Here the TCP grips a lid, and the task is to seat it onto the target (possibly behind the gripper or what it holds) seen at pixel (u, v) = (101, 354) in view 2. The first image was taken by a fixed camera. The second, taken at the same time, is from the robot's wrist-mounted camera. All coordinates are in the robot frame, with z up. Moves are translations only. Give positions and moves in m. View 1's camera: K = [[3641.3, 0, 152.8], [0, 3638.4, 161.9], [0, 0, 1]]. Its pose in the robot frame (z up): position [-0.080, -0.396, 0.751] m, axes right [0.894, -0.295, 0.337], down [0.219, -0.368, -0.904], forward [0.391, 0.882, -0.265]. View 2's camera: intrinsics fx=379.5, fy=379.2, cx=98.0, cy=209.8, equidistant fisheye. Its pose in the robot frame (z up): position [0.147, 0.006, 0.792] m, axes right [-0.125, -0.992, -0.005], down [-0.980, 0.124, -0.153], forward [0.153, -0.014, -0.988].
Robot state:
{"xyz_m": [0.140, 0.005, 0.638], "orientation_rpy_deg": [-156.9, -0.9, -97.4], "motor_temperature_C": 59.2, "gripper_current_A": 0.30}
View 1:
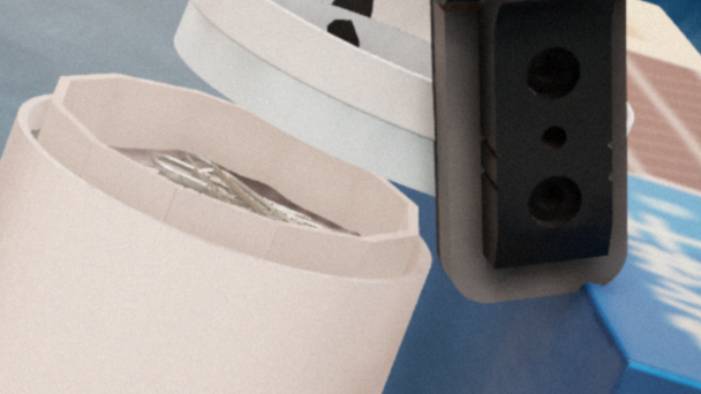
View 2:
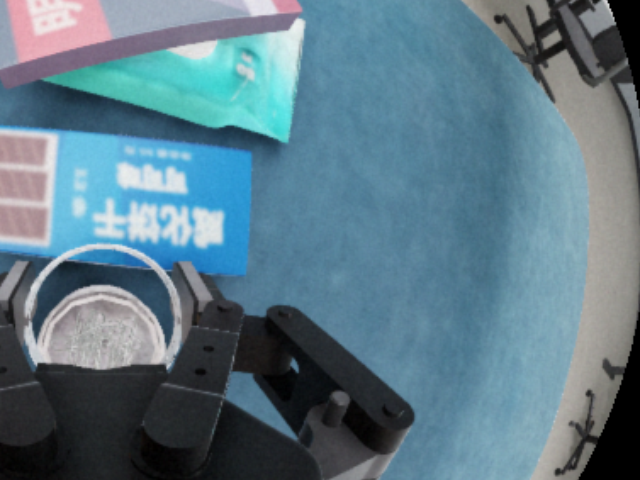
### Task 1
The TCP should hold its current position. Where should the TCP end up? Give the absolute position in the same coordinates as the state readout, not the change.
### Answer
[0.140, 0.005, 0.638]
